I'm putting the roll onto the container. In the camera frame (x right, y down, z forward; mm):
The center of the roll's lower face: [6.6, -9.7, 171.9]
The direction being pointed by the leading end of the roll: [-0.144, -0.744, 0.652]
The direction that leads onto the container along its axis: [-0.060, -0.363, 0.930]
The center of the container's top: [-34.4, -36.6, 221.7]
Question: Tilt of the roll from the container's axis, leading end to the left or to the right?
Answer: left
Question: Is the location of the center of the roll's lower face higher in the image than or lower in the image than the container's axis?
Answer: lower
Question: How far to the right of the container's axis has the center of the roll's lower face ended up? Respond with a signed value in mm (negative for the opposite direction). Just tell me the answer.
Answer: 37.5
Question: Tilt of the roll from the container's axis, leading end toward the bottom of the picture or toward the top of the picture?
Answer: up
